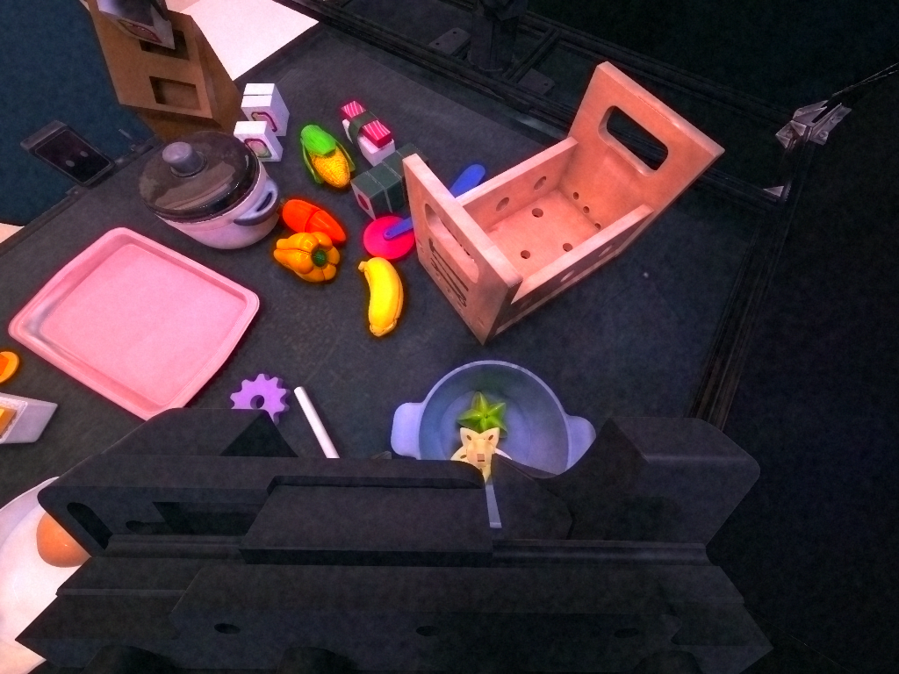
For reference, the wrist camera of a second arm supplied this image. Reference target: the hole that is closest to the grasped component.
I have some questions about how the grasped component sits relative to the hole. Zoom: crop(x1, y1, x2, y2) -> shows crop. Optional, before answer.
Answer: crop(80, 0, 220, 140)
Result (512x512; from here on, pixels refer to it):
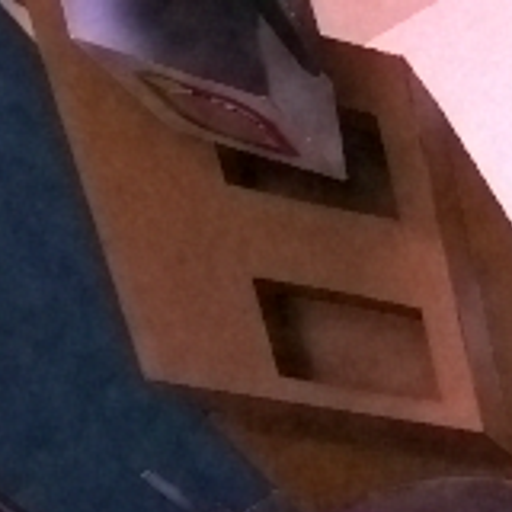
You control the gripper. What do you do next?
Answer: Twist the grasped component 5.0 degrees counterclockwise, as seen from its rear end. Shift the grasped component 6.8 mm right and 6.2 mm down in the image. Then slide it straight in.
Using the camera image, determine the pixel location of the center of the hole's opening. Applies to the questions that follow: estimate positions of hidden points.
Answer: (301,149)
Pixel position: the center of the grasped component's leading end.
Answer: (253,106)
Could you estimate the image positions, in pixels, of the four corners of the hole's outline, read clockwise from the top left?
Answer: (193,69), (376,113), (401,222), (225,185)
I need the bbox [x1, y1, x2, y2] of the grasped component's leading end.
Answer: [150, 24, 348, 182]
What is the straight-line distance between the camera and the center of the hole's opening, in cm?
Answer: 50.6 cm
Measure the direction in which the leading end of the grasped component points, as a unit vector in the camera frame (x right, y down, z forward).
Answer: [-0.35, -0.35, 0.87]
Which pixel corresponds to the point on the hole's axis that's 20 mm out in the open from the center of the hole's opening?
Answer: (259,105)
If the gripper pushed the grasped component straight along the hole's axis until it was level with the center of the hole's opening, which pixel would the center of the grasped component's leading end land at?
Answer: (260,113)
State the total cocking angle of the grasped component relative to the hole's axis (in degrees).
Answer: 1.1 degrees
